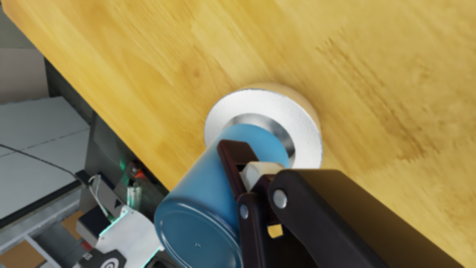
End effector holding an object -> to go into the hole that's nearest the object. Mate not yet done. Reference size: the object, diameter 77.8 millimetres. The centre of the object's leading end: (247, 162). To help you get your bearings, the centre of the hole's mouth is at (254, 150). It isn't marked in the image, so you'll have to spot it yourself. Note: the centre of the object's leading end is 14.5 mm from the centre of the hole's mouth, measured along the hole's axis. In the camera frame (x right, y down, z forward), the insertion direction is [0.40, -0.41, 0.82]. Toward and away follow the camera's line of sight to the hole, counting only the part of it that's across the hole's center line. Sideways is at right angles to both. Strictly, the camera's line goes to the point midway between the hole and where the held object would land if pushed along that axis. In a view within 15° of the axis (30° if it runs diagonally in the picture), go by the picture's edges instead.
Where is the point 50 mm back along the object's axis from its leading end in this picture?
(225, 199)
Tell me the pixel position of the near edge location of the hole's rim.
(273, 119)
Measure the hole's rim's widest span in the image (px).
79 px
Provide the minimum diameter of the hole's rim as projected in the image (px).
64 px
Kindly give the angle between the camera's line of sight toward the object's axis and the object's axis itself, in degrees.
35°
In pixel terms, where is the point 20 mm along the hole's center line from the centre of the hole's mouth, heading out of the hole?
(247, 161)
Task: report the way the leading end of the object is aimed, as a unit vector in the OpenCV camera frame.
[0.35, -0.33, 0.88]
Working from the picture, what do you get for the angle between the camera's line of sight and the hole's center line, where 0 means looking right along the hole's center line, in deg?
36°
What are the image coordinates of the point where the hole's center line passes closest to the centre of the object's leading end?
(249, 158)
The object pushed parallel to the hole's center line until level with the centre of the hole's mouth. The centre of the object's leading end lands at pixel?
(252, 154)
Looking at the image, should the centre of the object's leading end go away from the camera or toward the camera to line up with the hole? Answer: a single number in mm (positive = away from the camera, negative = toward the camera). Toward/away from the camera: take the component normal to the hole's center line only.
-6
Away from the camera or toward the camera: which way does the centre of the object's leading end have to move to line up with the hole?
Toward
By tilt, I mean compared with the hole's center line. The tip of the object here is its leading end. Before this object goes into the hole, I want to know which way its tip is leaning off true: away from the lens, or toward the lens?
Away from the lens
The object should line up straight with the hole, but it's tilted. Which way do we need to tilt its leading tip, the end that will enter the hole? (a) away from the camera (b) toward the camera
b
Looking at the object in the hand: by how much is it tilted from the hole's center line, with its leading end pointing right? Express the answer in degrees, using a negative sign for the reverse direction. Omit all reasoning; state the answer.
-1
